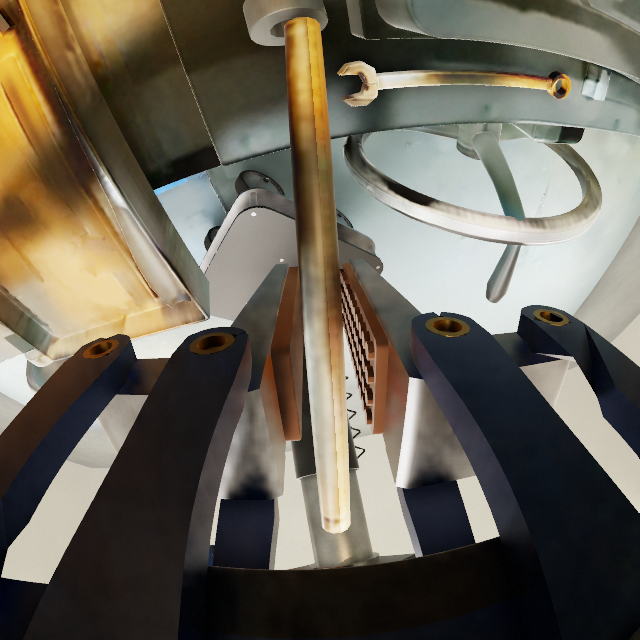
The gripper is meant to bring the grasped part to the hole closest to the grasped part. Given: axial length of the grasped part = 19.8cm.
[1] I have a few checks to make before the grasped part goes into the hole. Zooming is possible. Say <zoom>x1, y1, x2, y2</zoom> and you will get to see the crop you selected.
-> <zoom>220, 0, 370, 150</zoom>
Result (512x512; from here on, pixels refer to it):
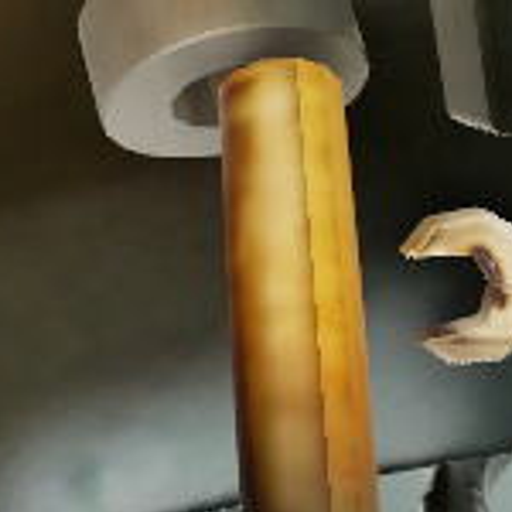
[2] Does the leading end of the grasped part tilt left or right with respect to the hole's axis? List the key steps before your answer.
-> Leading end at (280, 93)
30 mm back along its center line: (296, 316)
If it were straight, that would be at (346, 328)
The difference has a component of 45.7 px left
At about 10.23 px/mm, that's 45.7 / 10.23 = 4.5 mm
Its rear end leans asin(4.5 / 30) = 9° that way, so its leading end points right
Answer: Right
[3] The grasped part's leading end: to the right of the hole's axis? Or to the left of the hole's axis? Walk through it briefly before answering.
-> Leading end at (280, 93), hole at (236, 96)
Gap along the axis ≈ 4.1 mm
Pushed straight in, it lands at (271, 65)
Its miss has a component of 42.3 px right
Scale that way ≈ 9.38 px/mm
Offset = 42.3 / 9.38 = 4.5 mm
Answer: Right
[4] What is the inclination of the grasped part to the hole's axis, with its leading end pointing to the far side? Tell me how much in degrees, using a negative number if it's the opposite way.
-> 11
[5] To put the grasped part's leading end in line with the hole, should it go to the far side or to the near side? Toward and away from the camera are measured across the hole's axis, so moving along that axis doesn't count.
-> Far side
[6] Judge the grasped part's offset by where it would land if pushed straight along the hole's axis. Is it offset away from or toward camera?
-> Toward
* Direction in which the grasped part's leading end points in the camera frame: [-0.07, -0.97, -0.22]
